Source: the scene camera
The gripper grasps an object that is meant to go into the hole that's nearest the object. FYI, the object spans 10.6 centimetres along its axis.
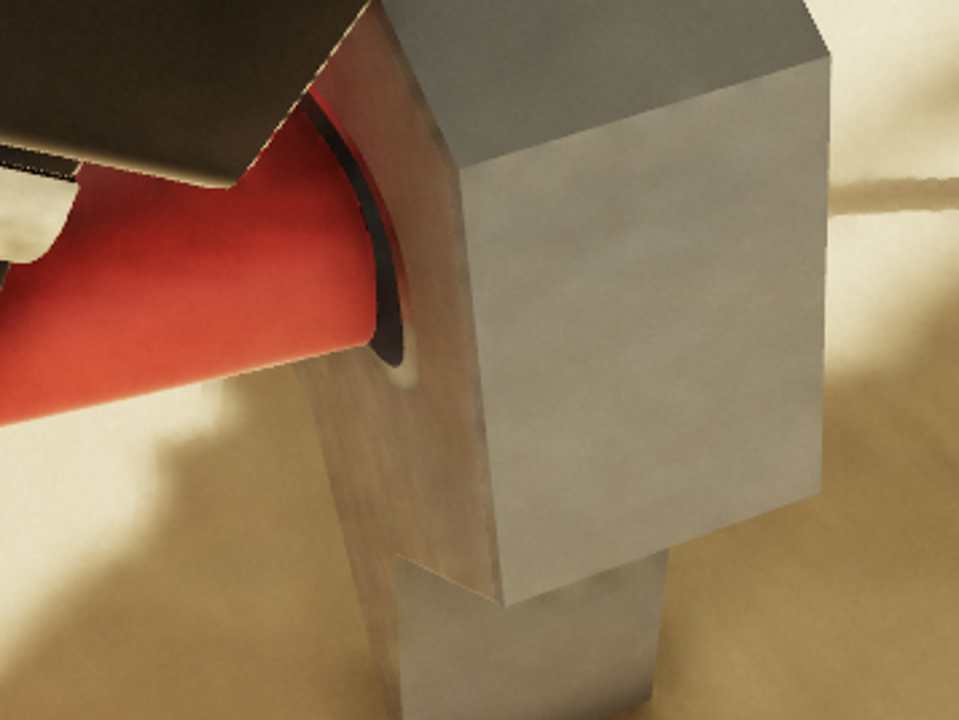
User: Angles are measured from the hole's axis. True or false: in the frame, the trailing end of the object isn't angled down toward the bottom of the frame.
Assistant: True
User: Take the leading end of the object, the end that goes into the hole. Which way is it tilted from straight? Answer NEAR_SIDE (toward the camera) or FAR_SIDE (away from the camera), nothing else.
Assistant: FAR_SIDE
